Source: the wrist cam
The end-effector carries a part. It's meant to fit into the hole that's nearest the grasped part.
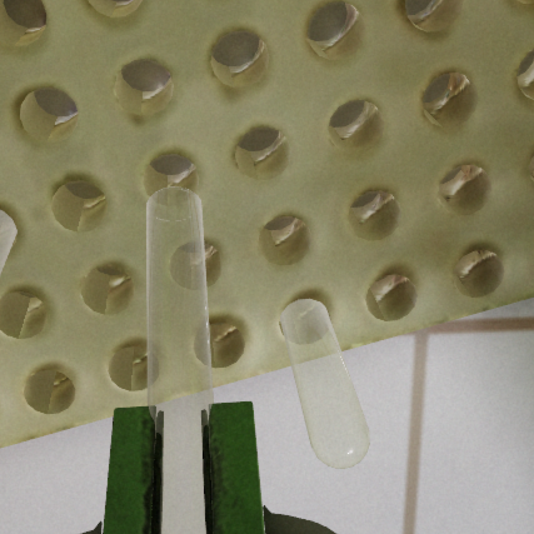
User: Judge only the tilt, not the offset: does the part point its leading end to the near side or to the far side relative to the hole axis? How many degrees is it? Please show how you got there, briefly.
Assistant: Leading end at [174, 204]
50 mm back along its center line: [181, 427]
If it were straight, that would be at [176, 321]
The difference has a component of 124.4 px to the far side
At about 5.4 px/mm, that's 124.4 / 5.4 = 23.0 mm
Its back end leans asin(23.0 / 50) = 27° that way, so its leading end points to the near side
Answer: 27 deg to the near side

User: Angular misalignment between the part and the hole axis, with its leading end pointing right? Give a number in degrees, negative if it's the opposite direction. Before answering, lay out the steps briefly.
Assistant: Leading end at [174, 204]
50 mm back along its center line: [181, 427]
If it were straight, that would be at [176, 321]
The difference has a component of 3.9 px right
At about 6.25 px/mm, that's 3.9 / 6.25 = 0.6 mm
Its back end leans asin(0.6 / 50) = 1° that way, so its leading end points left
Answer: -1
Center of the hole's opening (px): [171, 180]
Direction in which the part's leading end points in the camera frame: [-0.06, -0.75, 0.66]
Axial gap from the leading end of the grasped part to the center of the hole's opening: 14.6 mm
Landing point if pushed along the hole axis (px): [173, 180]
